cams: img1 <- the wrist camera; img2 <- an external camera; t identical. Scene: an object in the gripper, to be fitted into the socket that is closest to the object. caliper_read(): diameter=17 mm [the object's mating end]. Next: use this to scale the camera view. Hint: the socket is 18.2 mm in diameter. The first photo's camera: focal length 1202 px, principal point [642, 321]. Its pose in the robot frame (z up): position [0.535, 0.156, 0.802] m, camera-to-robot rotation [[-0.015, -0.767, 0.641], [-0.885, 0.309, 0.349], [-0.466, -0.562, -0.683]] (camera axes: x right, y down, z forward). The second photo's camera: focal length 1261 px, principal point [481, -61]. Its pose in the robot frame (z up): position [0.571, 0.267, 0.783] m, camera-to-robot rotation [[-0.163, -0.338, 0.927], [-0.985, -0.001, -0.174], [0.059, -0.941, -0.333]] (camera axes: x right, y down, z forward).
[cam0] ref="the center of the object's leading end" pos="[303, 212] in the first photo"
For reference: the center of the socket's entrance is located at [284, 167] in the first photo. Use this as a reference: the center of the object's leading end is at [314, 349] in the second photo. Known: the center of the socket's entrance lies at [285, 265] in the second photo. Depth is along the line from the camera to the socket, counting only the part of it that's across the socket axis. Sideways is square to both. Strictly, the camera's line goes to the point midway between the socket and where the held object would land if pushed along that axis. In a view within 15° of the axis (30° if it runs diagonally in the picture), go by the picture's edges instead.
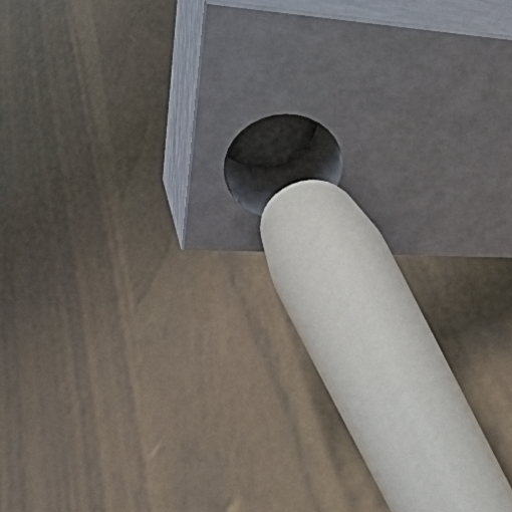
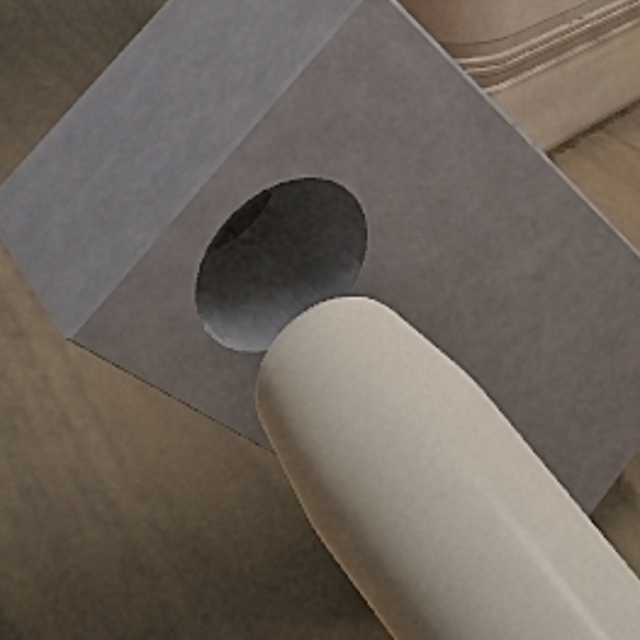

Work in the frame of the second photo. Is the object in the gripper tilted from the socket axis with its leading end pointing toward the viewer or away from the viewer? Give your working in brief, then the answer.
Leading end at [314, 349]
30 mm back along its center line: [513, 604]
If it were straight, that would be at [517, 574]
The difference has a component of 19.1 px away from the viewer
At about 7.49 px/mm, that's 19.1 / 7.49 = 2.6 mm
Its tail end leans asin(2.6 / 30) = 5° that way, so its leading end points toward the viewer
So: Toward
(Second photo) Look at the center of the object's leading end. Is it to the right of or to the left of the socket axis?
Left
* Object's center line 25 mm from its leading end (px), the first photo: [352, 308]
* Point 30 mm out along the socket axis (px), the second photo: [468, 458]
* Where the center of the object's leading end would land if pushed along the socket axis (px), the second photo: [272, 301]
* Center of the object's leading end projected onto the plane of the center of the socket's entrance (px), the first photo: [293, 187]
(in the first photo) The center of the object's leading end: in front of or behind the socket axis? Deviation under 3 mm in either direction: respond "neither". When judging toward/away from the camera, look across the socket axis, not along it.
Behind
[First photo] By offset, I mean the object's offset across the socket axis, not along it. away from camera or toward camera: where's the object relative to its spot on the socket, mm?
away from camera, 3.8 mm
